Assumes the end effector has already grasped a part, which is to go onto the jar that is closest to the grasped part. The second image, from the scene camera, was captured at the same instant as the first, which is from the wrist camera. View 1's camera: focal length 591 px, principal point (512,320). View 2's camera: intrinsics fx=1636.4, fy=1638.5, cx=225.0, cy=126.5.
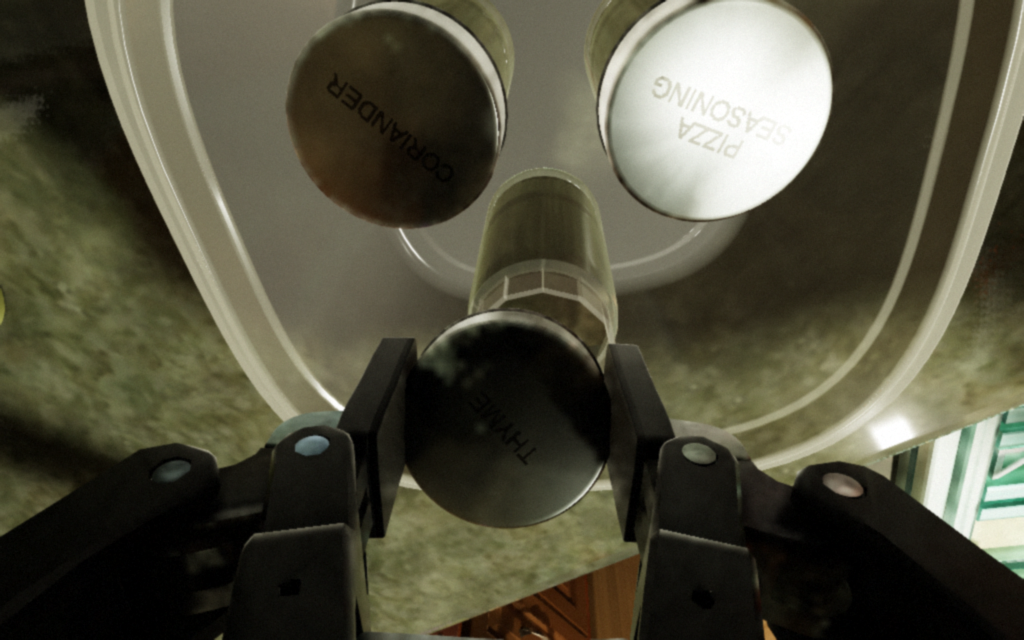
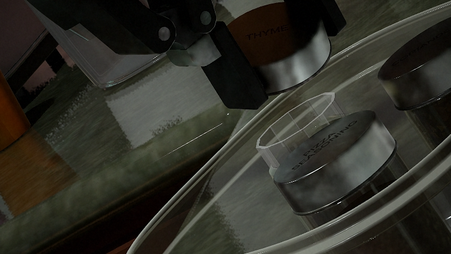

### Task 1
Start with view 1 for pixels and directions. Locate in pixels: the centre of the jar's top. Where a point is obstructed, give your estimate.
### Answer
(541,352)

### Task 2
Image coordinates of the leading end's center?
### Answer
(507,407)

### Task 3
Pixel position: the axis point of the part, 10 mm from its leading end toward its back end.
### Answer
(505,421)

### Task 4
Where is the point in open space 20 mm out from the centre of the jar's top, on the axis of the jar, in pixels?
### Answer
(541,404)

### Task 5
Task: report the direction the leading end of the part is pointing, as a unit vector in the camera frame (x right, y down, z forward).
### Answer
[0.04, -0.14, 0.99]

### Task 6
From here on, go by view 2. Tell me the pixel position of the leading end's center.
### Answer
(277,62)

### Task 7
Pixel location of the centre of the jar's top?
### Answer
(295,120)

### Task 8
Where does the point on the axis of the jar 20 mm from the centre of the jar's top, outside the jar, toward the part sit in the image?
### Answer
(267,79)

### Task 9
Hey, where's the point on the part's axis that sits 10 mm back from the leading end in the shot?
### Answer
(270,41)

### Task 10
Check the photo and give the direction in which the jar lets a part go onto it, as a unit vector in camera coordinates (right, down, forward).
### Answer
[0.56, 0.80, 0.22]

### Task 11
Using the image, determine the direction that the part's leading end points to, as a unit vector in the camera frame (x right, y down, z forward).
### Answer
[0.30, 0.77, 0.56]

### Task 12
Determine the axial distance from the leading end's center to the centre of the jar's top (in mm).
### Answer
22.5

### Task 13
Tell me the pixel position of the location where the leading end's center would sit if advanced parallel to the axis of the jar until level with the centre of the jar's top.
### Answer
(308,108)

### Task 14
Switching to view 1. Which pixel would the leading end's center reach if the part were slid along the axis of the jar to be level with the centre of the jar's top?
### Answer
(512,347)

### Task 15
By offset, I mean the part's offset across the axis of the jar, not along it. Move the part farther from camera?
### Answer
Yes

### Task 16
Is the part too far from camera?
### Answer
No

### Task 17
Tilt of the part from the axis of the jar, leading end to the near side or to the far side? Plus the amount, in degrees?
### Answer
25° to the far side

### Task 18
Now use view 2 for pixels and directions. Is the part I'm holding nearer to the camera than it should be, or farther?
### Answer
It's farther than it should be.

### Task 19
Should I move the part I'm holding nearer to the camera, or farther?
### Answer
I should move it nearer.

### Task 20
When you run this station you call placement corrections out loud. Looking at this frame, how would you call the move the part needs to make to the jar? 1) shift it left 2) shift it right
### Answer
1

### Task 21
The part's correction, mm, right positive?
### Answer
-7.0 mm
